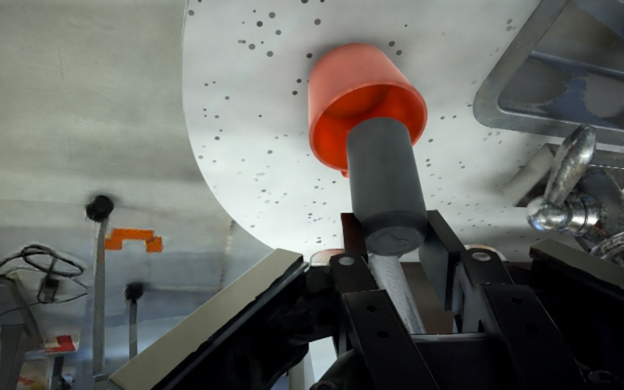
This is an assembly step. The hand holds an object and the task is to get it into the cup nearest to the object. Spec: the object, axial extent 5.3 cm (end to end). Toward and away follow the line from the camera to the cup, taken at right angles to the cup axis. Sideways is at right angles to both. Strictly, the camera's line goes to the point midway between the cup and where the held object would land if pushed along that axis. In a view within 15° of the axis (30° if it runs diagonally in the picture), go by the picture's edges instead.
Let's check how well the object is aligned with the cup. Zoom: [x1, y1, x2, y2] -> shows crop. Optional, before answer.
[210, 0, 510, 300]
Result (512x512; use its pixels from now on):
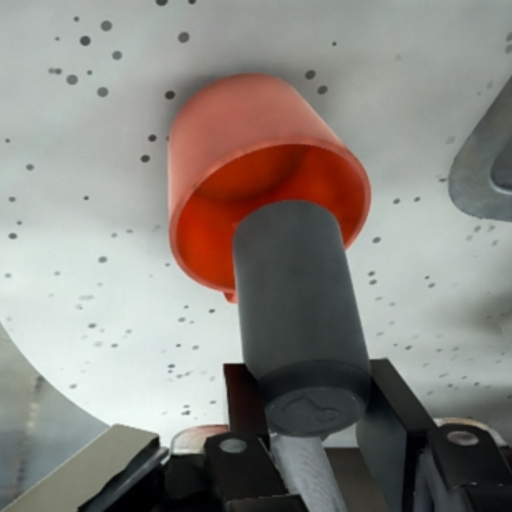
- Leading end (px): (284, 234)
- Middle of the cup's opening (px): (271, 225)
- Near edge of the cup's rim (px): (243, 155)
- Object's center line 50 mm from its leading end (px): (311, 400)
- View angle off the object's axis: 47 deg
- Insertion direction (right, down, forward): [-0.17, -0.77, 0.61]
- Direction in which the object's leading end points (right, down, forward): [-0.02, -0.80, 0.59]
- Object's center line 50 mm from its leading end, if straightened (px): (346, 393)
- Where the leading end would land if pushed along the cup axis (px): (272, 203)
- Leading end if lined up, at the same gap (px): (282, 255)

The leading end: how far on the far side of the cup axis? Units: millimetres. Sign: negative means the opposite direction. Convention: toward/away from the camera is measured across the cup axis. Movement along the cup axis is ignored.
-7

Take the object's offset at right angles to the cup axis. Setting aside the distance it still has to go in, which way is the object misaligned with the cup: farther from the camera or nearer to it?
Nearer

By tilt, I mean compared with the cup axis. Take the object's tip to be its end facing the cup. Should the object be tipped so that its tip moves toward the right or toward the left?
Its tip should move toward the left.

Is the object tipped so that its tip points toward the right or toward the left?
Its tip points toward the right.
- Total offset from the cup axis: 8 mm
